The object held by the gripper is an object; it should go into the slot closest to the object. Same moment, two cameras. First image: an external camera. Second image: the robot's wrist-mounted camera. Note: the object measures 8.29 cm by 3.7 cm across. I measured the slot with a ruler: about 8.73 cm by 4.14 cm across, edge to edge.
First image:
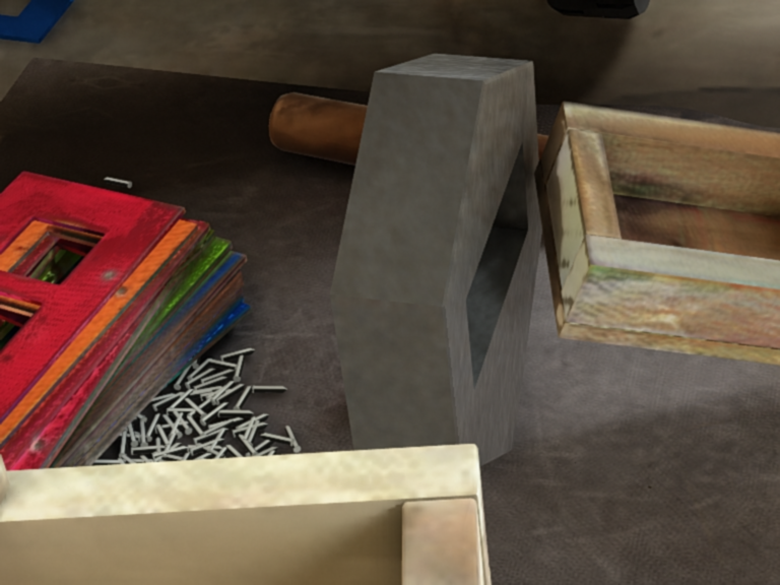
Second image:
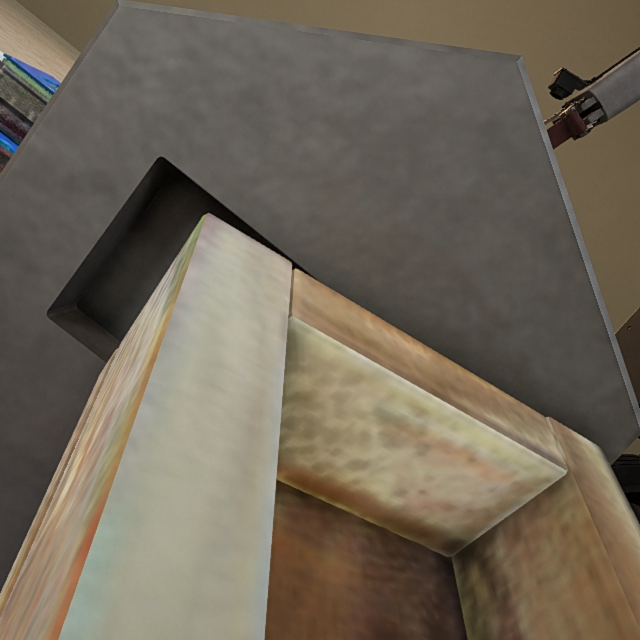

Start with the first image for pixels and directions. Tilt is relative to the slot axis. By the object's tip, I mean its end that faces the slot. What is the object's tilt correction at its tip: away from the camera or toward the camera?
The tip needs 26° away from the camera.

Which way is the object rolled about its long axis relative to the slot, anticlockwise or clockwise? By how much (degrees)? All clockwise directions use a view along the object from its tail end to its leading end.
3 deg anticlockwise

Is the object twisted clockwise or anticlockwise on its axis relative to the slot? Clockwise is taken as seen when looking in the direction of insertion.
Anticlockwise

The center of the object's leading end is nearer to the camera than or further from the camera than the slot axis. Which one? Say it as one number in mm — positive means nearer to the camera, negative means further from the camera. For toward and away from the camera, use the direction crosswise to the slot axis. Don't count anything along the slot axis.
-6.5

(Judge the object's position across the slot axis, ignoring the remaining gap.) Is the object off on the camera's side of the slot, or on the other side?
the other side

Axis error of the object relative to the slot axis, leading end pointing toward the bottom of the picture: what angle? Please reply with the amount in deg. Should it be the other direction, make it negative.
-2
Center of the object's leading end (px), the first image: [559, 216]
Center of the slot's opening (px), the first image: [499, 262]
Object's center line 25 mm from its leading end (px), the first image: [627, 225]
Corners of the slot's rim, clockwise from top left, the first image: [522, 140], [528, 229], [474, 390], [465, 300]
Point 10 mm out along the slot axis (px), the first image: [526, 265]
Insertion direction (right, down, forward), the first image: [-0.96, -0.10, 0.26]
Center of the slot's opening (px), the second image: [269, 369]
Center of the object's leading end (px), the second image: [362, 412]
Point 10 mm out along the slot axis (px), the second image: [262, 381]
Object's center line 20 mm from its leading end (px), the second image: [370, 505]
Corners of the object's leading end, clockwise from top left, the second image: [206, 207], [602, 446], [465, 545], [99, 374]
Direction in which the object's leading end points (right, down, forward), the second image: [0.00, -0.58, 0.82]
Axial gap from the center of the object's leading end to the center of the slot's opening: 18.6 mm
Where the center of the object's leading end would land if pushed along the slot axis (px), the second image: [361, 384]
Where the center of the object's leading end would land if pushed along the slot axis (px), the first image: [508, 211]

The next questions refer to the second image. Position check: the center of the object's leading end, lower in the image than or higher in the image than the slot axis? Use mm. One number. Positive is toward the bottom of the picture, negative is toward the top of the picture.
3.0
